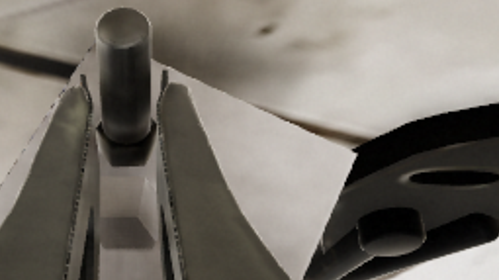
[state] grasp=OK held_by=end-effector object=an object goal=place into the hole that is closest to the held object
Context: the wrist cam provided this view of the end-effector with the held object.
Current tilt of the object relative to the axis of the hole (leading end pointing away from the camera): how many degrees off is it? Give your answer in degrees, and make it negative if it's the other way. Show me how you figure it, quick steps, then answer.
Leading end at (127, 146)
30 mm back along its center line: (123, 31)
If it were straight, that would be at (141, 50)
The difference has a component of 17.4 px farther from the camera
At about 5.51 px/mm, that's 17.4 / 5.51 = 3.2 mm
Its back end leans asin(3.2 / 30) = 6° that way, so its leading end points closer to the camera
Answer: -6
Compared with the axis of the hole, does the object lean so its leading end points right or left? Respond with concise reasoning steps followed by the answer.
Leading end at (127, 146)
30 mm back along its center line: (123, 31)
If it were straight, that would be at (141, 50)
The difference has a component of 20.8 px left
At about 6.69 px/mm, that's 20.8 / 6.69 = 3.1 mm
Its back end leans asin(3.1 / 30) = 6° that way, so its leading end points right
Answer: Right
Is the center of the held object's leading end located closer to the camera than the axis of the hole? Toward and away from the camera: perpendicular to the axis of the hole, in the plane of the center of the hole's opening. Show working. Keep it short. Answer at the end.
Leading end at (127, 146), hole at (125, 212)
Gap along the axis ≈ 14.9 mm
Pushed straight in, it lands at (122, 183)
Its miss has a component of 28.3 px farther from the camera
Scale that way ≈ 4.78 px/mm
Offset = 28.3 / 4.78 = 5.9 mm
Answer: No
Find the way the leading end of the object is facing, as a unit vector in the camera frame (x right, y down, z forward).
[0.04, 0.59, 0.81]
